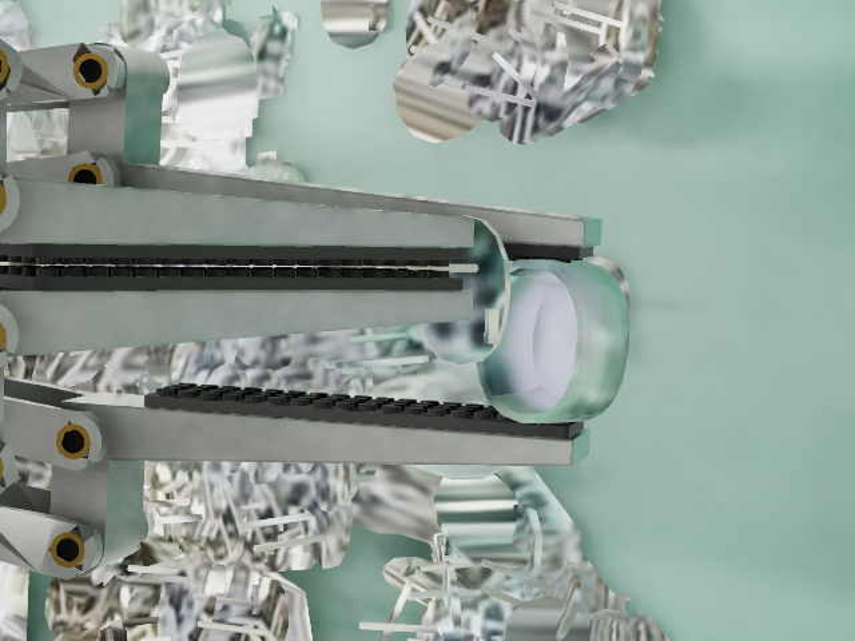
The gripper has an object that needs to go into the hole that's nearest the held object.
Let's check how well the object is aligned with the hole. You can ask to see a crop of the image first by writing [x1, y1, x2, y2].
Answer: [320, 90, 720, 490]
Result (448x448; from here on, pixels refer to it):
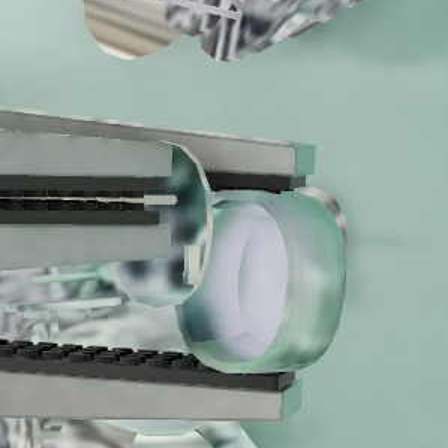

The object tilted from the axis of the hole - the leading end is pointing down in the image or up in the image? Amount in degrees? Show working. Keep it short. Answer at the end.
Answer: Leading end at [161, 224]
10 mm back along its center line: [113, 224]
If it were straight, that would be at [113, 224]
The difference has a component of 0.5 px down in the image
At about 7.04 px/mm, that's 0.5 / 7.04 = 0.1 mm
Its rear end leans asin(0.1 / 10) = 1° that way, so its leading end points up in the image
Answer: 1° up

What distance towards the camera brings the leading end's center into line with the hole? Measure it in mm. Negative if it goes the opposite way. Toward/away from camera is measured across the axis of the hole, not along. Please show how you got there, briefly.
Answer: Leading end at [161, 224], hole at [233, 281]
Gap along the axis ≈ 12.5 mm
Pushed straight in, it lands at [219, 224]
Its miss has a component of 13.6 px away from the camera
Scale that way ≈ 5.15 px/mm
Offset = 13.6 / 5.15 = 2.6 mm
Answer: +2.6

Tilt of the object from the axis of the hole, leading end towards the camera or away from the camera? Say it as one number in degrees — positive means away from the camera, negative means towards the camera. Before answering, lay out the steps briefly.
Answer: If it were straight, the object would be seen about 42° from end-on
It's seen about 43° from end-on
Its rear end leans 43 - 42 = 1° away from the camera, so its leading end points towards the camera
Answer: -1
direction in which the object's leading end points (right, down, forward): [0.69, -0.02, 0.72]
